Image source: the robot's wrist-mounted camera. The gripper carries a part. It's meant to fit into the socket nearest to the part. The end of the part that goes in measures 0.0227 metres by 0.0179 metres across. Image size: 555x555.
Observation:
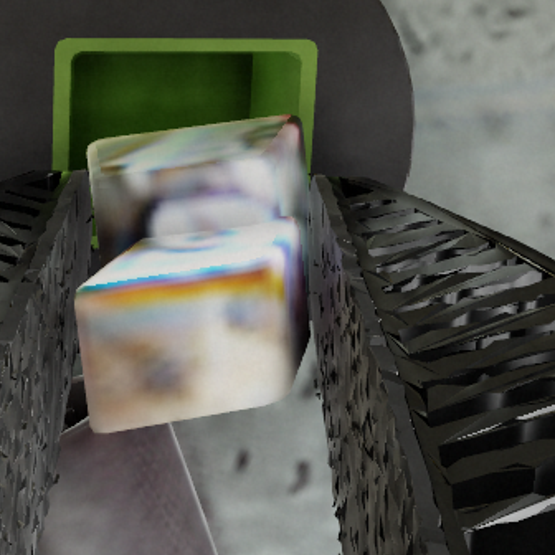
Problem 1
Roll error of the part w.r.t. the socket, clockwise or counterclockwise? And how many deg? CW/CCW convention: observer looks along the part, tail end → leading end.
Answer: counterclockwise, 8°
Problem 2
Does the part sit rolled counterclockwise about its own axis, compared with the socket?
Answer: yes
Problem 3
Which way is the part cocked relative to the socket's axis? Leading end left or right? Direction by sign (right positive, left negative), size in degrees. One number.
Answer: 5
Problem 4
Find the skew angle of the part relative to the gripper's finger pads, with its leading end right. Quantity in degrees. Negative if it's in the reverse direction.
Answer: -8
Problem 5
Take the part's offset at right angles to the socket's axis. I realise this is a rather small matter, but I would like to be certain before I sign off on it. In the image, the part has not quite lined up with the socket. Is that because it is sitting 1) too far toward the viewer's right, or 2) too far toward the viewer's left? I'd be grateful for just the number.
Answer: 1
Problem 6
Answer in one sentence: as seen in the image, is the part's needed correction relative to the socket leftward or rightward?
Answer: Its needed correction is leftward.
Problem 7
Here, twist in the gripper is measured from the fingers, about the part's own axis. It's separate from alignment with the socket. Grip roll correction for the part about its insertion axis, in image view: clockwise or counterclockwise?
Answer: clockwise
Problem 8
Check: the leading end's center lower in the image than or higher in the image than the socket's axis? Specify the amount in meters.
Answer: lower, 0.0058 m
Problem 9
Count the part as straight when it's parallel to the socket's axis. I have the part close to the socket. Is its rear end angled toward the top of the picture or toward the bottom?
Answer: Top
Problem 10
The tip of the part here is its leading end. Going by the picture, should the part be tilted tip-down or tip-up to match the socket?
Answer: tip-up
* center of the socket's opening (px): (184, 144)
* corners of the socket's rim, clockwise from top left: (71, 51), (302, 51), (291, 231), (66, 236)
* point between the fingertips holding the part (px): (199, 208)
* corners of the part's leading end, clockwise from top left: (86, 138), (297, 111), (314, 276), (107, 305)
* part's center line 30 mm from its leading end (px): (251, 292)
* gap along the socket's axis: 0.0048 m
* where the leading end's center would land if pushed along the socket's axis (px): (192, 195)
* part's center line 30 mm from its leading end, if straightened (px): (282, 319)
